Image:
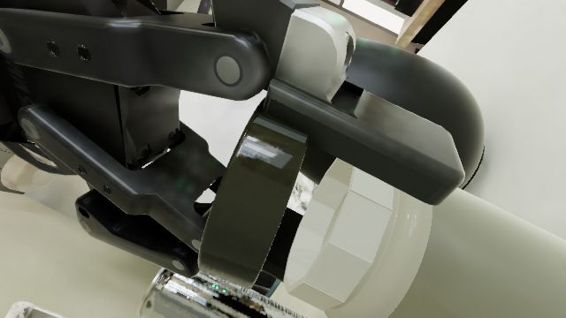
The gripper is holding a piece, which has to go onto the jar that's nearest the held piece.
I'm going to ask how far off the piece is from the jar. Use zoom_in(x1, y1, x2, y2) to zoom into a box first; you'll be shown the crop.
zoom_in(170, 28, 460, 318)
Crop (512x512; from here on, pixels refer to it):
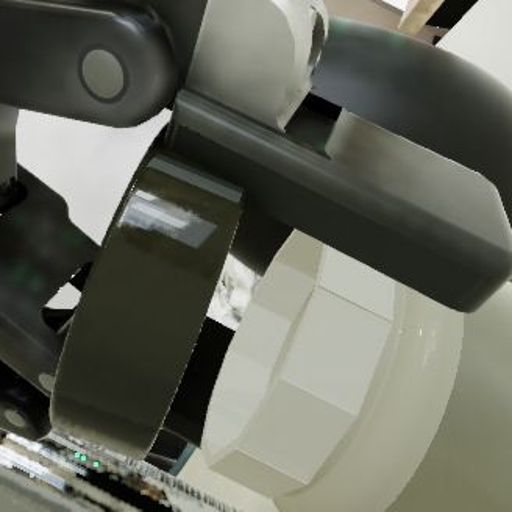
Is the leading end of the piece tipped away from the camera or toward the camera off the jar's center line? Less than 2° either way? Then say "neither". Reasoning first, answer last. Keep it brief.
Leading end at (199, 295)
10 mm back along its center line: (133, 270)
If it were straight, that would be at (136, 264)
The difference has a component of 0.0 px toward the camera
At about 0.71 px/mm, that's 0.0 / 0.71 = 0.0 mm
Its rear end leans asin(0.0 / 10) = 0° that way
Answer: neither
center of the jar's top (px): (260, 327)
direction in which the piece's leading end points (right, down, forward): [0.94, 0.35, 0.01]
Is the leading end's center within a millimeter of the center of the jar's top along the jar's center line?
no
